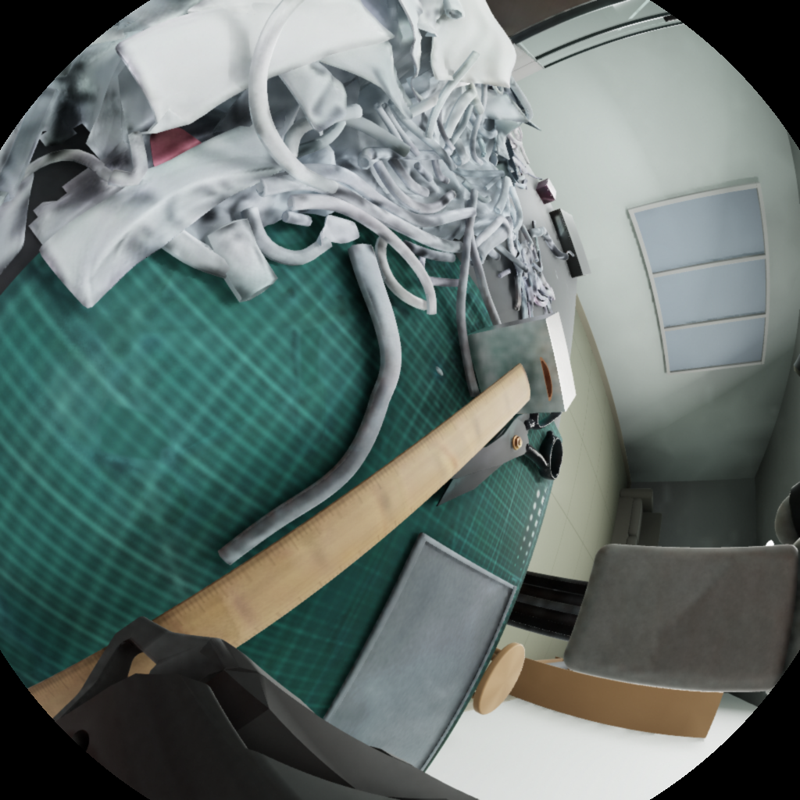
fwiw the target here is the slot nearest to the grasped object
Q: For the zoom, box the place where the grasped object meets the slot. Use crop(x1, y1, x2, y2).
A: crop(440, 340, 560, 460)
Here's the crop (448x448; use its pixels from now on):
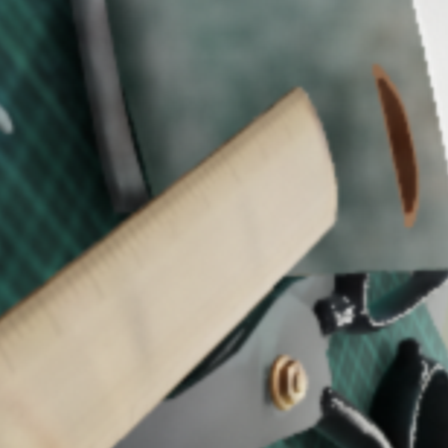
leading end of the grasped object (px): (321, 154)
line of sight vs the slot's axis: 26.0°
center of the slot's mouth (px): (401, 146)
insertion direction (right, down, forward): [0.66, -0.37, 0.65]
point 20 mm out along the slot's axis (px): (368, 182)
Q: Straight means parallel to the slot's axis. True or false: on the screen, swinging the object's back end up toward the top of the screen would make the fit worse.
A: False
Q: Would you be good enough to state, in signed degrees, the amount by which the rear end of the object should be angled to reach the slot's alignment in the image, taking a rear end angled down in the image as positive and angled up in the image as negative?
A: -3.4°
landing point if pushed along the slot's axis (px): (355, 123)
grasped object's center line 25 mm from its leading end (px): (261, 210)
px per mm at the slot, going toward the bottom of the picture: 4.9
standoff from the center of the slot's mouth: 18.5 mm
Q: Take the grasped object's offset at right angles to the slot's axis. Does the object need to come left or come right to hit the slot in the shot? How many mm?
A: Right, 10.1 mm
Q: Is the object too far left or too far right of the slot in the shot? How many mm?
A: Left, 10.1 mm
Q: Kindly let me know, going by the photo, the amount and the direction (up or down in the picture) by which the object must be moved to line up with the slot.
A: Down, 1.4 mm
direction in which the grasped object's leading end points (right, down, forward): [0.68, -0.41, 0.60]
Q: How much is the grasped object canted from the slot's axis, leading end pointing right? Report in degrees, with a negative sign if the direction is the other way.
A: +1.7
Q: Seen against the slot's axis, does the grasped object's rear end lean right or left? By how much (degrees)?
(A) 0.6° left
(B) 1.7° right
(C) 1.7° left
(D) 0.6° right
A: C
